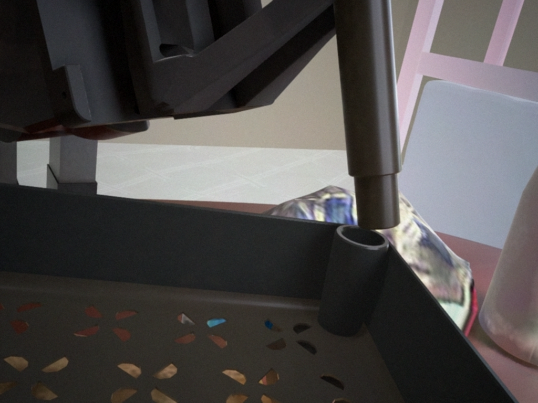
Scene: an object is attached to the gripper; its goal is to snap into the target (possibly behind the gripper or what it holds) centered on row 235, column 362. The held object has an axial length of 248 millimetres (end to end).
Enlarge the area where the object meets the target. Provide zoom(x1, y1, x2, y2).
zoom(290, 90, 480, 280)
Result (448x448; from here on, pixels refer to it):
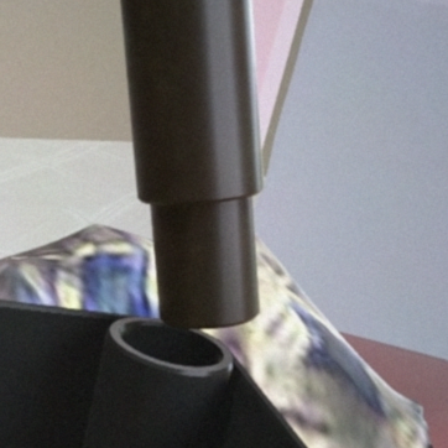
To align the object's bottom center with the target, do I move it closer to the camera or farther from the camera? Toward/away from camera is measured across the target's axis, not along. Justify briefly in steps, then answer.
Bottom at (209, 317), target at (170, 343)
Gap along the axis ≈ 4.7 mm
Pushed straight in, it lands at (201, 348)
Its miss has a component of 3.3 px farther from the camera
Scale that way ≈ 2.59 px/mm
Offset = 3.3 / 2.59 = 1.3 mm
=> closer
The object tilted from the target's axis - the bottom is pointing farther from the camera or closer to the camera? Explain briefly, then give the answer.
If it were straight, the object would be seen about 71° from end-on
It's seen about 76° from end-on
Its rear end leans 76 - 71 = 5° farther from the camera, so its bottom points closer to the camera
=> closer
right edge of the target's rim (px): (221, 357)
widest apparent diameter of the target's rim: 103 px
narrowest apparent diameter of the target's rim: 36 px
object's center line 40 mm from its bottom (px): (186, 22)
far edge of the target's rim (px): (175, 326)
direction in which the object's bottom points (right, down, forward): [0.12, 0.98, 0.18]
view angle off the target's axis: 69°
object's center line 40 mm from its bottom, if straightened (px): (289, 28)
